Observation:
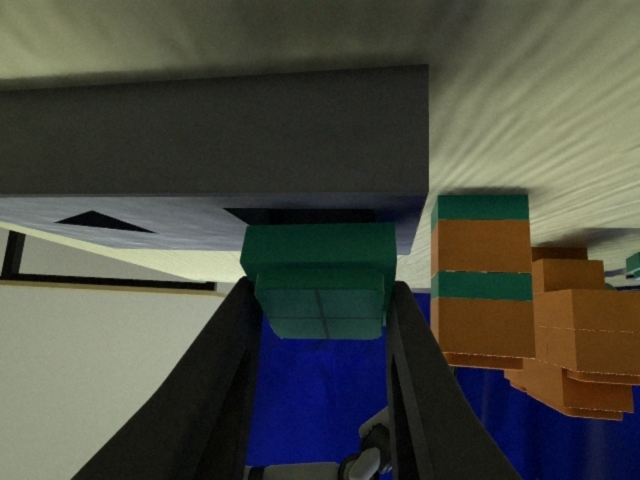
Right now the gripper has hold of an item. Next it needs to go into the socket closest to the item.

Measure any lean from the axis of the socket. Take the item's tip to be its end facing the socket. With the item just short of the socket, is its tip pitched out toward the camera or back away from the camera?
Back away from the camera
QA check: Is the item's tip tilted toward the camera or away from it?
The tip is tilted 25° away from the camera.
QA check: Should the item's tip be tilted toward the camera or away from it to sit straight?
The tip should be tilted 25° toward the camera.
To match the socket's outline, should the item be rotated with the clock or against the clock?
against
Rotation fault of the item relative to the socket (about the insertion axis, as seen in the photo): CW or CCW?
CW
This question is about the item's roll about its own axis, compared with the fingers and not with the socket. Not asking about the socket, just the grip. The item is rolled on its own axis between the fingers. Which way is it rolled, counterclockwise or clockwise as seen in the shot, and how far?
Counterclockwise, 4°
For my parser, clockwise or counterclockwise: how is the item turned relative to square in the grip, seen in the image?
counterclockwise
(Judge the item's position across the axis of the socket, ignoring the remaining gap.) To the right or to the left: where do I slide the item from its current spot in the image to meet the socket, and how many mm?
To the left, 4.3 mm
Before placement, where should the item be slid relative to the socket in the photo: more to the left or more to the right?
It should be slid more to the left.
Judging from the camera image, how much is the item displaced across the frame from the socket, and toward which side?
4.3 mm toward the right
